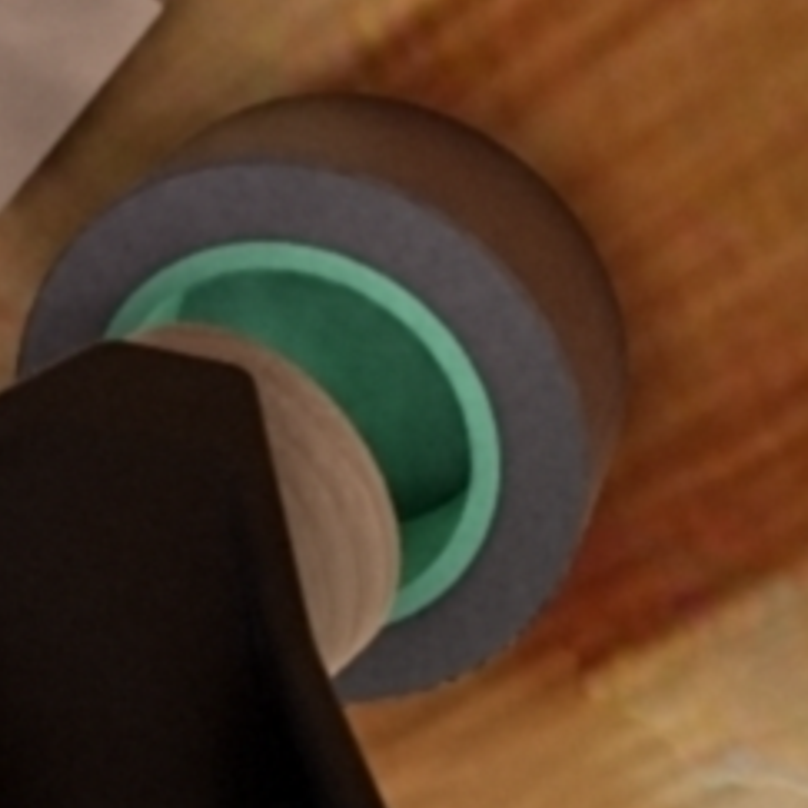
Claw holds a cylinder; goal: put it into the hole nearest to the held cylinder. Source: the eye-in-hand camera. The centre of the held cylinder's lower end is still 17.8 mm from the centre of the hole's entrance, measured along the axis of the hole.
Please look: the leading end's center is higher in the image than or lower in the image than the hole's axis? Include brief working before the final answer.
Leading end at (233, 496), hole at (284, 443)
Gap along the axis ≈ 17.8 mm
Pushed straight in, it lands at (296, 410)
Its miss has a component of 35.3 px up in the image
Scale that way ≈ 10.4 px/mm
Offset = 35.3 / 10.4 = 3.4 mm
So: higher
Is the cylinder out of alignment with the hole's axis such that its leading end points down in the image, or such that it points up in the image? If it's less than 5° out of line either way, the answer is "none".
up
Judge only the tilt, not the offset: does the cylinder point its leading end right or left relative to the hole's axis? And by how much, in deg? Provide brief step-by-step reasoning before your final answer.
Leading end at (233, 496)
10 mm back along its center line: (159, 555)
If it were straight, that would be at (193, 551)
The difference has a component of 36.7 px left
At about 12.72 px/mm, that's 36.7 / 12.72 = 2.9 mm
Its back end leans asin(2.9 / 10) = 17° that way, so its leading end points right
So: right, 17°
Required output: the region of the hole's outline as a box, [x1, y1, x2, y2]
[110, 267, 471, 610]
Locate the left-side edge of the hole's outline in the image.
(110, 411)
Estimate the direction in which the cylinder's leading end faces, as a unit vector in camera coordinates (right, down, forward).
[0.65, -0.38, 0.66]
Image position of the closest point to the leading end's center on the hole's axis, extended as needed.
(221, 532)
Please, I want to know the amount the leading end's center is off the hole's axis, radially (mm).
3.5 mm
